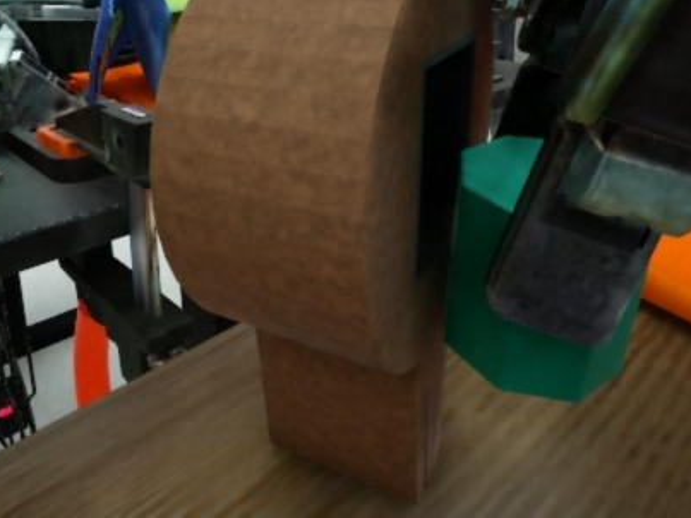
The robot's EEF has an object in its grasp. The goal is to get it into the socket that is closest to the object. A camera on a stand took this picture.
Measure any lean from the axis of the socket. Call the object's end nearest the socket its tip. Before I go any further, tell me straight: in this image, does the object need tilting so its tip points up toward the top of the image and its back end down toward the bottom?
Yes
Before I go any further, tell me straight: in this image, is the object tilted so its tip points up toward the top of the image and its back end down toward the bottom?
No
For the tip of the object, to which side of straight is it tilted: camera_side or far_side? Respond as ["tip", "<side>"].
["tip", "camera_side"]
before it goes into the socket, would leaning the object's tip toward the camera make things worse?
yes
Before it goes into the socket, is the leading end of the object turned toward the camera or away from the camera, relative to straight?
toward
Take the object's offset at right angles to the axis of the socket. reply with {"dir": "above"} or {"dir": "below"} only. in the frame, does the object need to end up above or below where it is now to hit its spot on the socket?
{"dir": "above"}
